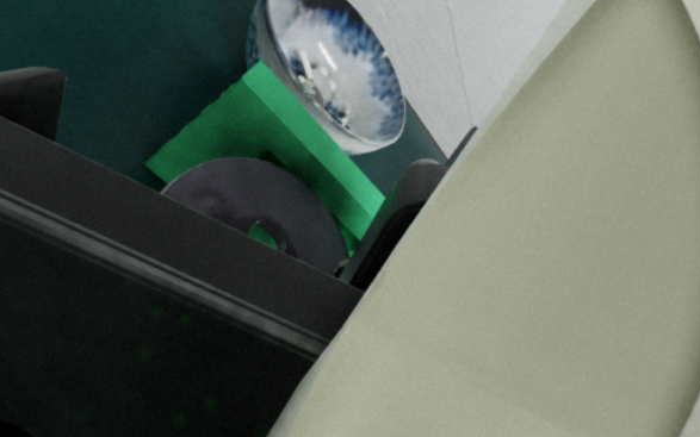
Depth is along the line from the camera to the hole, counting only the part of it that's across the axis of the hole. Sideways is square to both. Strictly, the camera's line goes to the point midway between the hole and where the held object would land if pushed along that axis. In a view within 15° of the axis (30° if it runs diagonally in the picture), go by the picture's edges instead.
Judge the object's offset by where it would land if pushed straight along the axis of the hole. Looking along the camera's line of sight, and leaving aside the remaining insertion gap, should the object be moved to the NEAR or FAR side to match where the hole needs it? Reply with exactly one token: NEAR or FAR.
FAR

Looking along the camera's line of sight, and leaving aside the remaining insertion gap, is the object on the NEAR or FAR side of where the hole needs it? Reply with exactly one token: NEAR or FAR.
NEAR

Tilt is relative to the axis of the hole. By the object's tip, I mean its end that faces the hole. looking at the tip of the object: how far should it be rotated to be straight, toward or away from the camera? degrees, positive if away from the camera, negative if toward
+3.7°

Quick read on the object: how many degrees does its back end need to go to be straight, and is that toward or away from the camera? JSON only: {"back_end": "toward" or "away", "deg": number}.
{"back_end": "toward", "deg": 3.7}

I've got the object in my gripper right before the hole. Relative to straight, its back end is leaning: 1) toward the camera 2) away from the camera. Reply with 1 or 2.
2
